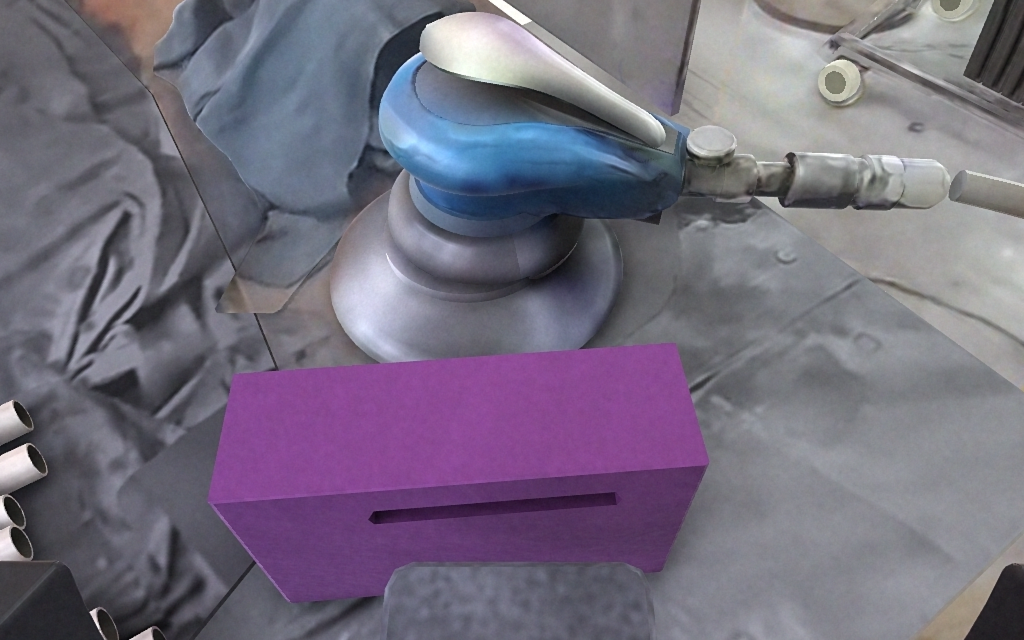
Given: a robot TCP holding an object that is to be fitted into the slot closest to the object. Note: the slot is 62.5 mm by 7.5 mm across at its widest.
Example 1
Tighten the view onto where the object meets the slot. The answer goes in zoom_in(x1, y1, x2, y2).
zoom_in(250, 130, 760, 640)
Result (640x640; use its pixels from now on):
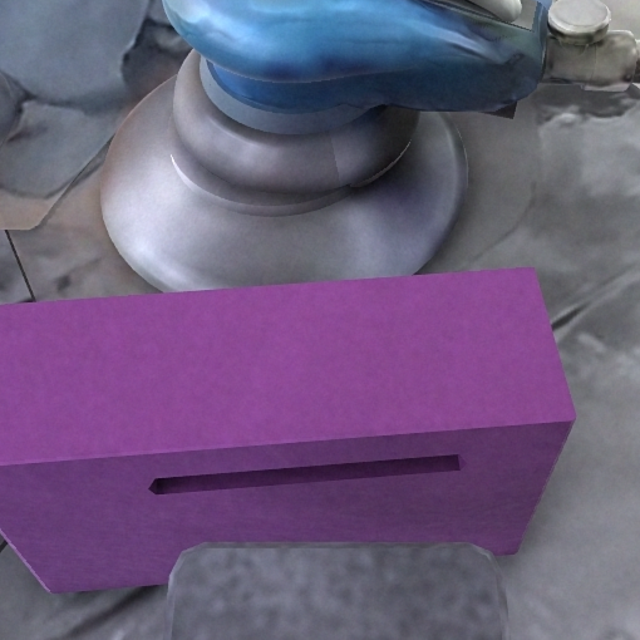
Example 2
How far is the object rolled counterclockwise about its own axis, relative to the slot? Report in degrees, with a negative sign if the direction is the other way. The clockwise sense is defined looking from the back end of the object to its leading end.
0
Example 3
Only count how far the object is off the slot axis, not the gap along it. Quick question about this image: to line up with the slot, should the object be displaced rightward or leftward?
It should be displaced leftward.
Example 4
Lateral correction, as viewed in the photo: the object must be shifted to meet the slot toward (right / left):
Left
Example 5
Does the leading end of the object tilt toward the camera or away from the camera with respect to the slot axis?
toward
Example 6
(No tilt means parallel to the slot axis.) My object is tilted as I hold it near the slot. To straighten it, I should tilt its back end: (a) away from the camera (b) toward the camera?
b
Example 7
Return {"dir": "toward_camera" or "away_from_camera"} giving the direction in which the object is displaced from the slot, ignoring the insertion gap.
{"dir": "toward_camera"}
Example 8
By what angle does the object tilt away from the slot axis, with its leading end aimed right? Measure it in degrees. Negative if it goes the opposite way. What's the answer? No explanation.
5
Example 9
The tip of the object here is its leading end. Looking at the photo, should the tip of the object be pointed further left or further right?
It should be pointed further left.
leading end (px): (336, 541)
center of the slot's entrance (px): (308, 474)
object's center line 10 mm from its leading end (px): (336, 599)
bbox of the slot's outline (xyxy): [144, 453, 468, 495]
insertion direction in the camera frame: [-0.08, -0.77, 0.63]
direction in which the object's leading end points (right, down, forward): [0.00, -0.81, 0.58]
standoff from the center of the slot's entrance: 14 mm
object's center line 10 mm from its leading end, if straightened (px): (341, 597)
